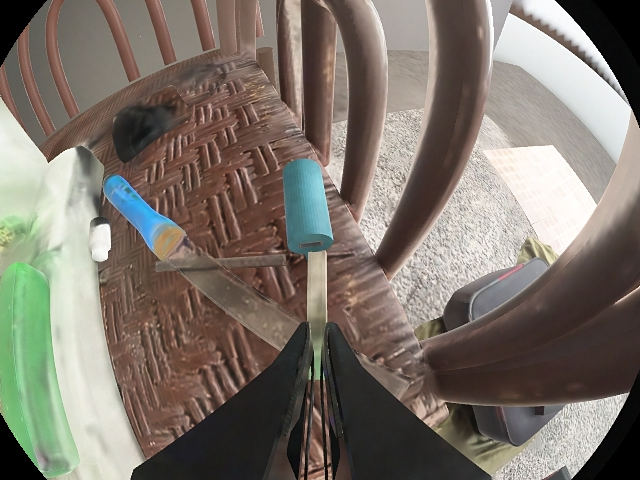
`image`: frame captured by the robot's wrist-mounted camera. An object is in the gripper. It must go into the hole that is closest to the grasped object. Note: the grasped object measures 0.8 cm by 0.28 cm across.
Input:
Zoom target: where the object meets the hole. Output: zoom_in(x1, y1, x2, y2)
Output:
zoom_in(270, 220, 380, 330)
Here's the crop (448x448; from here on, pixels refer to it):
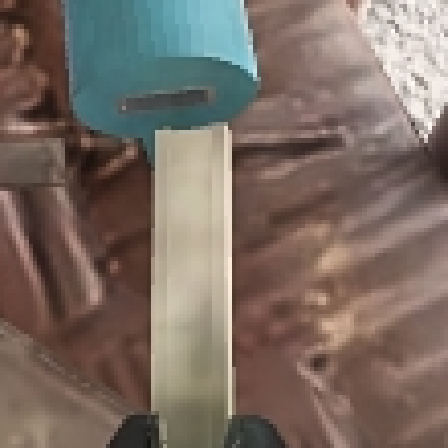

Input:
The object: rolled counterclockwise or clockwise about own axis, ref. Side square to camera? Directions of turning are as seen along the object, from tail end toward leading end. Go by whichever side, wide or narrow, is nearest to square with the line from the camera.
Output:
counterclockwise
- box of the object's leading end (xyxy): [155, 123, 230, 139]
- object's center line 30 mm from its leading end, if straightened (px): [229, 395]
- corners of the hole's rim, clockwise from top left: [123, 97], [206, 87], [206, 103], [126, 112]

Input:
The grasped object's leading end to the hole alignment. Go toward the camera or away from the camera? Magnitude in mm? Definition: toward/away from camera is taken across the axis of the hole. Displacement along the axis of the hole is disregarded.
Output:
toward, 2.4 mm

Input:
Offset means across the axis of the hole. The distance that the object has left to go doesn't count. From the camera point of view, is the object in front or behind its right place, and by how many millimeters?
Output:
Behind, 2.4 mm

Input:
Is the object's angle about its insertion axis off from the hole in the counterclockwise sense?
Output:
Yes.

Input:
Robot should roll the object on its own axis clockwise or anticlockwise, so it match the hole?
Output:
clockwise
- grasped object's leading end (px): [192, 131]

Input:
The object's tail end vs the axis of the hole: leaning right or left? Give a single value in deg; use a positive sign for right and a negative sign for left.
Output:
-7
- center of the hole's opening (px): [165, 100]
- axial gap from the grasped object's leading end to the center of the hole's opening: 3.1 mm
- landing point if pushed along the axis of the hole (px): [189, 106]

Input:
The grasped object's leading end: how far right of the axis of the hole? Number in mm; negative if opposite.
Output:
+2.5

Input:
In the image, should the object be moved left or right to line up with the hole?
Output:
Left
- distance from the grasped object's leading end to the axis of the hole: 3.5 mm
